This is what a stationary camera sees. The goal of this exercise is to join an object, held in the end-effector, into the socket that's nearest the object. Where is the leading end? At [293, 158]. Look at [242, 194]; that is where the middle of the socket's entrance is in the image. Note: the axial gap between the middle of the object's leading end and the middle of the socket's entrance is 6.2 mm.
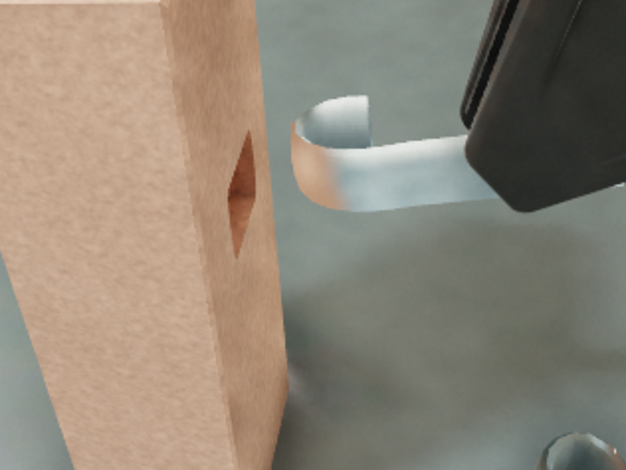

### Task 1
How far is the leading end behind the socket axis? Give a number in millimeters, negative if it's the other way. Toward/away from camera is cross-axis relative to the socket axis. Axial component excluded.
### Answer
0.7
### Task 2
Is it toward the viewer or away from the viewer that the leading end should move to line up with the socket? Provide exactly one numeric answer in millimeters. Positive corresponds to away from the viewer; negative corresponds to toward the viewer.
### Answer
-0.7
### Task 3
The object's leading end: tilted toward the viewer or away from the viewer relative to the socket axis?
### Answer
toward
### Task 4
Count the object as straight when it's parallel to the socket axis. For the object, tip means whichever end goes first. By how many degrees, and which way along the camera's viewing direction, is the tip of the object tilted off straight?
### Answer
2° toward the camera
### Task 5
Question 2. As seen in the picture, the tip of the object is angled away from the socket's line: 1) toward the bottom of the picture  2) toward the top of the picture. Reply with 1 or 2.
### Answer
1
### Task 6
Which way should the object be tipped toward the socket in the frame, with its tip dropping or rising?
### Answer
rising
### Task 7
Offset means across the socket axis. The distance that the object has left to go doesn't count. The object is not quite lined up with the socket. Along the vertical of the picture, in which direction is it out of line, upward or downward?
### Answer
Upward
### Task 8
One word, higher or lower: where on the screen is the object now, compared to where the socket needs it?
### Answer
higher
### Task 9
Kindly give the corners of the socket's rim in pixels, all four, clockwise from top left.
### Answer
[250, 123], [257, 192], [235, 265], [226, 196]
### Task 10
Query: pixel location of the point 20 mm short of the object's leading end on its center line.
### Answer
[455, 142]
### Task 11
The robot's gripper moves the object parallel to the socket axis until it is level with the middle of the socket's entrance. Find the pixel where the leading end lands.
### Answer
[246, 156]
